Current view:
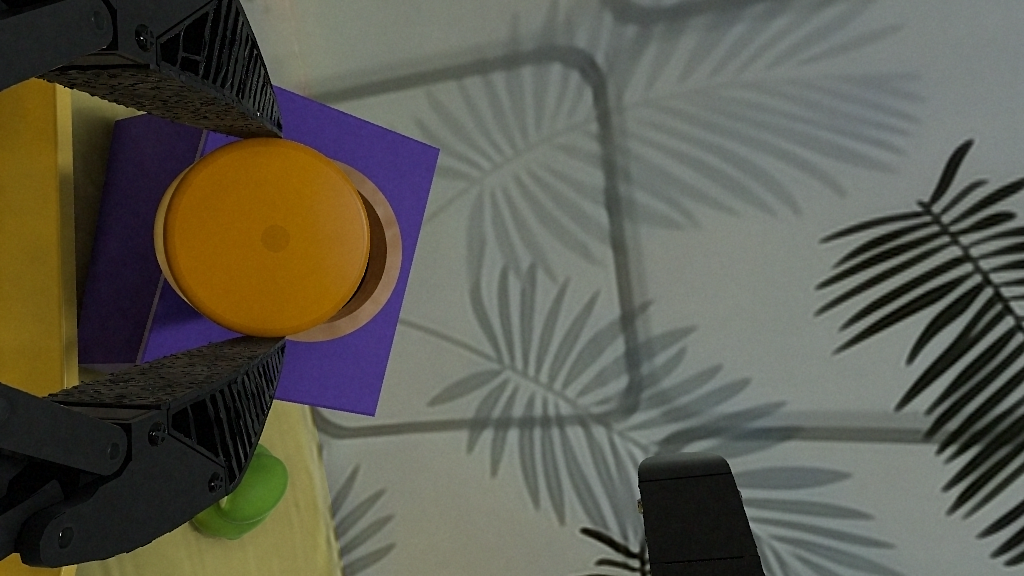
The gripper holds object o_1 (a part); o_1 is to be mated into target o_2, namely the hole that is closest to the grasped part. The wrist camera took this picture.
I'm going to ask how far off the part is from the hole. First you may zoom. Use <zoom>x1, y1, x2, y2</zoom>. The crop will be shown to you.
<zoom>0, 0, 500, 500</zoom>
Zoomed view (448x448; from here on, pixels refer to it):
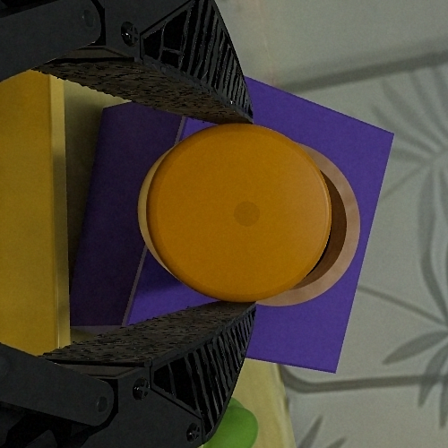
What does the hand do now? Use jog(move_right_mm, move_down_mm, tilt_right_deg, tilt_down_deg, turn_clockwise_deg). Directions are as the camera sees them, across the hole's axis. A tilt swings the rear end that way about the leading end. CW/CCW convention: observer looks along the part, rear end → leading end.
jog(26.1, 1.3, -2, -4, 0)
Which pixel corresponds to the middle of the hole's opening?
[280, 222]
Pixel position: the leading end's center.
[223, 212]
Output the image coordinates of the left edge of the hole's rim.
[207, 220]
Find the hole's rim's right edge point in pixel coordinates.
[346, 224]
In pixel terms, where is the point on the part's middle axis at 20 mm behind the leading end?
[235, 213]
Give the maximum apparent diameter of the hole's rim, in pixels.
141
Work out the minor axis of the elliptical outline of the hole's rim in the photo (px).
136
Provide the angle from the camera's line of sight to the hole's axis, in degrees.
13
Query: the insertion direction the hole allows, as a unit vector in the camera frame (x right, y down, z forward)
[-0.48, 0.00, 0.87]
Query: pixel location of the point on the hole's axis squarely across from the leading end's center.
[297, 218]
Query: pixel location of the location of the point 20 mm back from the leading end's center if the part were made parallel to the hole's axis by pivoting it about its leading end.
[232, 208]
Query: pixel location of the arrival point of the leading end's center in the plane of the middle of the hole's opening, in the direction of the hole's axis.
[213, 217]
